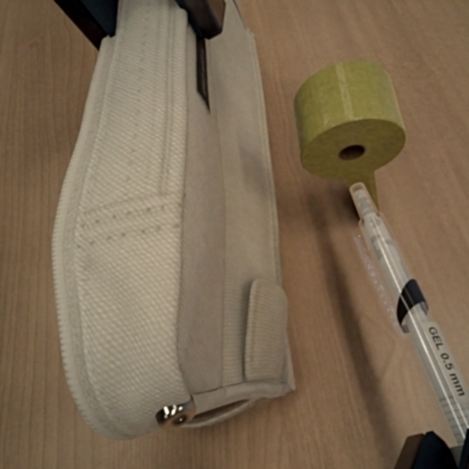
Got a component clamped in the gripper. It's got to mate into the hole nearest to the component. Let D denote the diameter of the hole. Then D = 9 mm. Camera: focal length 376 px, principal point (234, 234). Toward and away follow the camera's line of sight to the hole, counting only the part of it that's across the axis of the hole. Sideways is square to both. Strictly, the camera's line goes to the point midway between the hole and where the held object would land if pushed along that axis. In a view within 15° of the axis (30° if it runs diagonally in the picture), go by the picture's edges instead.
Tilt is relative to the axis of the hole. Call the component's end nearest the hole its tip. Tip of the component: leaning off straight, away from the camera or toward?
Away
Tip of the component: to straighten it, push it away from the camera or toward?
Toward
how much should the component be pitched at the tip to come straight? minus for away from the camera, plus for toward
+7°
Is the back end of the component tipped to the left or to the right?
right
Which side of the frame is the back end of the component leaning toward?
Right
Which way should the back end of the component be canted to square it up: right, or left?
It should be canted left.
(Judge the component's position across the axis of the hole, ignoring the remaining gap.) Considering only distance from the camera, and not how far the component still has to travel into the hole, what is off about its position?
It is too far from the camera
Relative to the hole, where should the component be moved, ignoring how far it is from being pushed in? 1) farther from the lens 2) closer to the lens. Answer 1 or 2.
2
